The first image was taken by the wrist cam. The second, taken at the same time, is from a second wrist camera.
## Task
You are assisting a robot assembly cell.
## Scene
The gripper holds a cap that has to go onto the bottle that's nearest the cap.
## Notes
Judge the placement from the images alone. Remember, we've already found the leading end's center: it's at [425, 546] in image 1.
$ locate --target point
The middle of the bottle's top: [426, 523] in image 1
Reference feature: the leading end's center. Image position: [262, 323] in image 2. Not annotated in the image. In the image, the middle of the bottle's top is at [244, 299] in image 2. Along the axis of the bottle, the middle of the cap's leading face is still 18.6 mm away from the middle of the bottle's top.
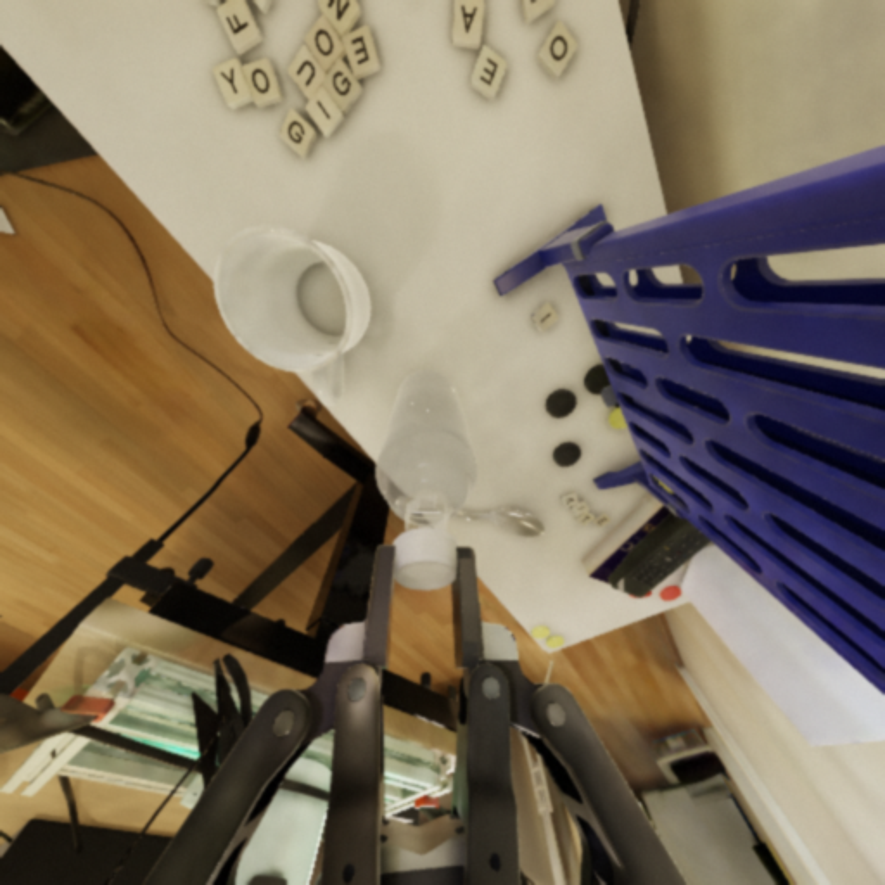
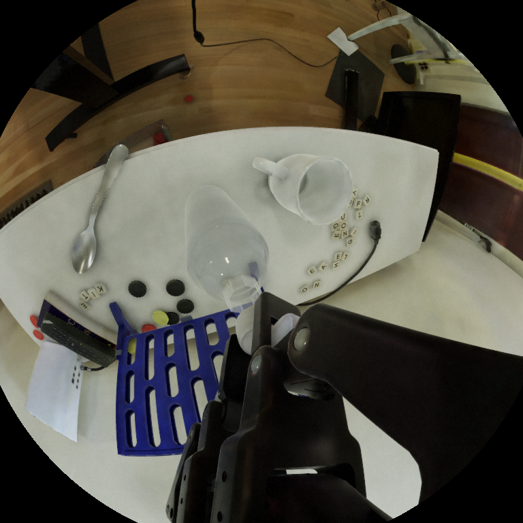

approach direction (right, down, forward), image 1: [-0.03, -0.46, 0.89]
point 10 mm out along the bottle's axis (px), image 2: [250, 311]
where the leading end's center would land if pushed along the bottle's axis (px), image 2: [251, 300]
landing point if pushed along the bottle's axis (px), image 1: [426, 516]
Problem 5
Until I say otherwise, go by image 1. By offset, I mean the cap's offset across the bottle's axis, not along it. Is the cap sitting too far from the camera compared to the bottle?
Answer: No
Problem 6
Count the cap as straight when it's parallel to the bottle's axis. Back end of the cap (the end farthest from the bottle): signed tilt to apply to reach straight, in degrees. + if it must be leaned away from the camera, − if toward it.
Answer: -13°
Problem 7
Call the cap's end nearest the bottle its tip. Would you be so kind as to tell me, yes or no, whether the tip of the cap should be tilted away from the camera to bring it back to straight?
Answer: Yes
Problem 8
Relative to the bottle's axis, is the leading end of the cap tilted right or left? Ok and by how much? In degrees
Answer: 0 deg
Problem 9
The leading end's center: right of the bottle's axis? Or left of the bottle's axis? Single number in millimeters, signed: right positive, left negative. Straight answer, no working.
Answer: -0.1
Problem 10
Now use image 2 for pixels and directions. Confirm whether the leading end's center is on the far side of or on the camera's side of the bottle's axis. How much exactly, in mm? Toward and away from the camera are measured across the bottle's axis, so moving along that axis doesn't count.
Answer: far side, 3.0 mm
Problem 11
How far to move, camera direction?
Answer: 3.0 mm toward the camera.
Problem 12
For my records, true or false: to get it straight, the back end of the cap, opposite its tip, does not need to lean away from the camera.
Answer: False
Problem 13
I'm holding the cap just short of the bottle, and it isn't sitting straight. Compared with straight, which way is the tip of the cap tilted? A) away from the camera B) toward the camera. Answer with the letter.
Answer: A
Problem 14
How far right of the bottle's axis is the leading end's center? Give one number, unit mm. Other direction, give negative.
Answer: 3.2
